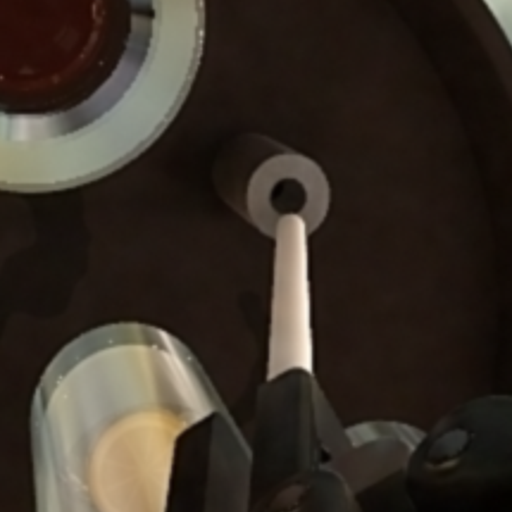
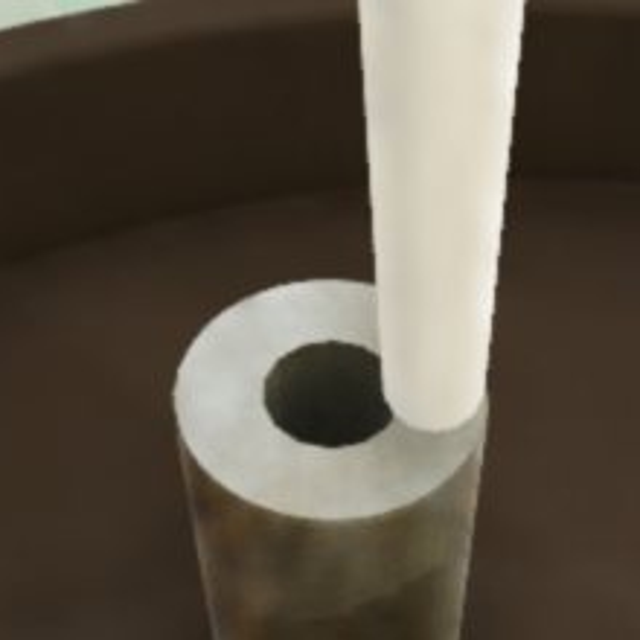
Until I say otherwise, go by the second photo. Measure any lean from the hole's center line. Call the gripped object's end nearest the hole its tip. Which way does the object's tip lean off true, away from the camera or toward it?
Away

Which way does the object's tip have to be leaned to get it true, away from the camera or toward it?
Toward

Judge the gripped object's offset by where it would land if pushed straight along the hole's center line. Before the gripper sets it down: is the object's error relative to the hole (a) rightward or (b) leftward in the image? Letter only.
a

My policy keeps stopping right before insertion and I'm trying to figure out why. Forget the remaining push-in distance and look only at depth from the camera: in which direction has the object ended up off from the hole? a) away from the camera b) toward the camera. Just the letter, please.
b

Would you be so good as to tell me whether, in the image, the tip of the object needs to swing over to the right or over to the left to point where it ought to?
It needs to swing 2.2° over to the left.

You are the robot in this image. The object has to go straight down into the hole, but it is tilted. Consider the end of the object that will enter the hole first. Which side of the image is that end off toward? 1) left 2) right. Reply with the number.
2

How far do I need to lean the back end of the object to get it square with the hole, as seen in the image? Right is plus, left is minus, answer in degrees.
2.2°
